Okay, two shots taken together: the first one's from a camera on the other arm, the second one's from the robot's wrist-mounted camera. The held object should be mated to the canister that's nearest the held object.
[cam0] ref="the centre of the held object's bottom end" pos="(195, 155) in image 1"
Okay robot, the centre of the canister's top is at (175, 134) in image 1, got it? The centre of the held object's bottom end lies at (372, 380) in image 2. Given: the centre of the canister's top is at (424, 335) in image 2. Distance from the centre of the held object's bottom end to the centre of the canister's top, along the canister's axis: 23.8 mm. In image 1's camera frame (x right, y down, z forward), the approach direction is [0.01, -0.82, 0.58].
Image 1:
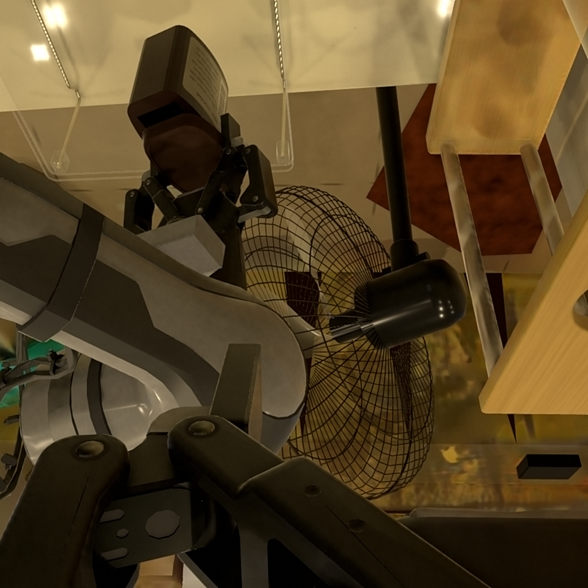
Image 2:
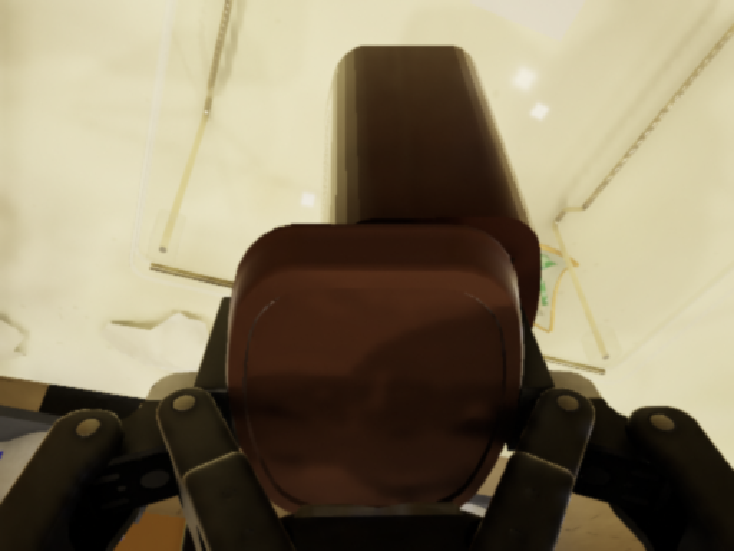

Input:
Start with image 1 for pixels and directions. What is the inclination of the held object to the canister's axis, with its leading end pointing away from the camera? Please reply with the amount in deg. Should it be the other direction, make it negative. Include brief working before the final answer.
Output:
Leading end at (195, 155)
10 mm back along its center line: (195, 164)
If it were straight, that would be at (194, 163)
The difference has a component of 0.6 px farther from the camera
At about 0.81 px/mm, that's 0.6 / 0.81 = 0.7 mm
Its rear end leans asin(0.7 / 10) = 4° that way, so its leading end points closer to the camera
Answer: -4

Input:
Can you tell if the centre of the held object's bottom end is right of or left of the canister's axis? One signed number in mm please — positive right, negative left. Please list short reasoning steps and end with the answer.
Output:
Leading end at (195, 155), canister at (175, 134)
Gap along the axis ≈ 23.8 mm
Pushed straight on, it lands at (198, 137)
Its miss has a component of 22.4 px right
Scale that way ≈ 1.11 px/mm
Offset = 22.4 / 1.11 = 20.2 mm
Answer: 20.2
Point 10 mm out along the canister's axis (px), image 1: (174, 142)
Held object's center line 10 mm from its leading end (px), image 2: (373, 412)
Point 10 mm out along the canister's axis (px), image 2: (427, 362)
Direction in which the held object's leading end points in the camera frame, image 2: [-0.01, -0.64, 0.77]
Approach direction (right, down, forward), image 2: [-0.03, -0.71, 0.70]
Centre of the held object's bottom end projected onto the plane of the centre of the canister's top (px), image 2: (369, 310)
